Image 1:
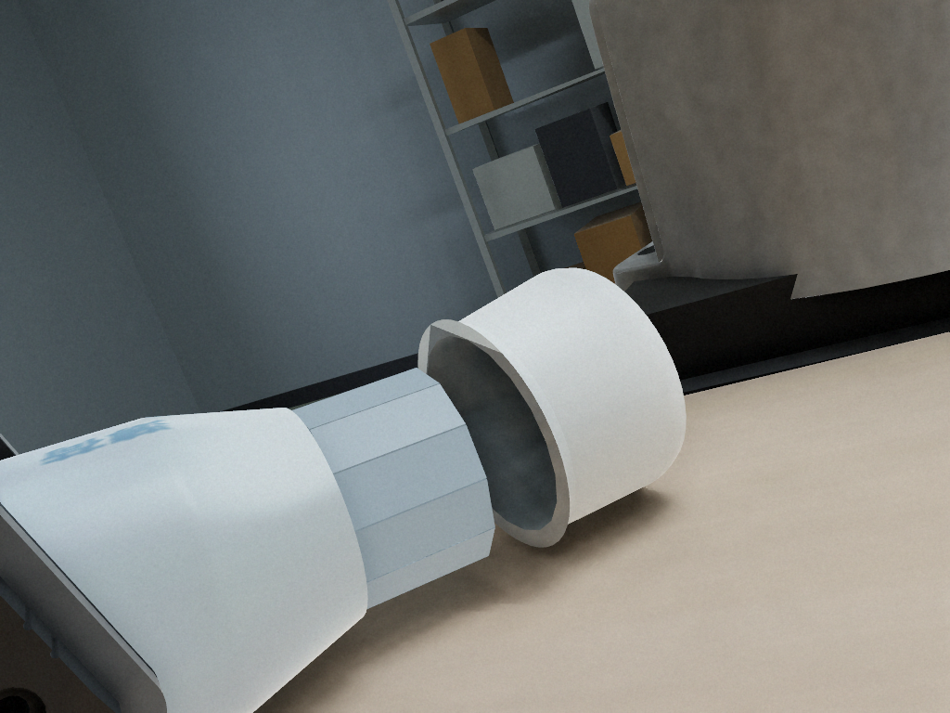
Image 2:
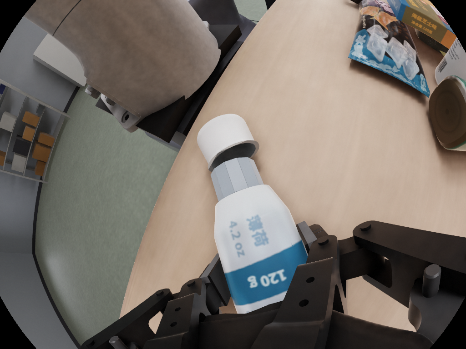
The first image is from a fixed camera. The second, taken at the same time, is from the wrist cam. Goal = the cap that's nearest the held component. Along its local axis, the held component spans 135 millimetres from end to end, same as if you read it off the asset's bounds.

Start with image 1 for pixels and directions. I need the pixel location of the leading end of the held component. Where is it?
x=445, y=463
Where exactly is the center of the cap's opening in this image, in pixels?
x=487, y=434
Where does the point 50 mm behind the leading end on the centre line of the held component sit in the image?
x=133, y=582
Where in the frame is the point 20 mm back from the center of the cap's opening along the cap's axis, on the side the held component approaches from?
x=381, y=492
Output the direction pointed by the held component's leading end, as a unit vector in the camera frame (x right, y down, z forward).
[0.87, -0.29, 0.39]
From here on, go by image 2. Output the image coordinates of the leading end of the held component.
x=232, y=169
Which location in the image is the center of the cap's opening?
x=234, y=157
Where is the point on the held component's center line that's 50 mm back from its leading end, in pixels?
x=257, y=237
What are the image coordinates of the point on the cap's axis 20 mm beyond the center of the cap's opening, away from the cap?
x=246, y=182
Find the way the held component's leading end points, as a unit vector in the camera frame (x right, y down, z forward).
[-0.31, -0.86, 0.41]
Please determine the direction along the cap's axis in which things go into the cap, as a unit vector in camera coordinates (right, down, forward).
[-0.41, -0.85, 0.32]
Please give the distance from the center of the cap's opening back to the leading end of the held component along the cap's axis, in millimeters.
6.5 mm
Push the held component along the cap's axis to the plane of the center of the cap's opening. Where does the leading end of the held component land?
x=229, y=162
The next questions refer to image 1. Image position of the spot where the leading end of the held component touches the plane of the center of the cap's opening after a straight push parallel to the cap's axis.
x=477, y=446
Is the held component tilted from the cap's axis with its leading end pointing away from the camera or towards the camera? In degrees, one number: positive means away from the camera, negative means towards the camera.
-3
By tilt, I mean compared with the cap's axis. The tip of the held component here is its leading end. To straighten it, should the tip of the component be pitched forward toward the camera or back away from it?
The tip should be pitched back away from the camera.
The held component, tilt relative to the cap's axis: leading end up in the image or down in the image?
down
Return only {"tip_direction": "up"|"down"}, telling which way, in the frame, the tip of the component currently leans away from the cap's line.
{"tip_direction": "down"}
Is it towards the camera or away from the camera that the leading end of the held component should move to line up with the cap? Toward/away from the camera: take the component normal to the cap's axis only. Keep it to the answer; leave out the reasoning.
towards
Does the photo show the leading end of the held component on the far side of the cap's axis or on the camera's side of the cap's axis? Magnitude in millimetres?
far side, 5.7 mm
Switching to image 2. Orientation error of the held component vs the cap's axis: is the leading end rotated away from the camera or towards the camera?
away
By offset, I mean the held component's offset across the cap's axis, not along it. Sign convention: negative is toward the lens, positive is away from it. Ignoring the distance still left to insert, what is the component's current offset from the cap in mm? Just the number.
3.2
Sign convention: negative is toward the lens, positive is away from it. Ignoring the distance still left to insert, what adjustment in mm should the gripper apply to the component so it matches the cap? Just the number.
-3.2
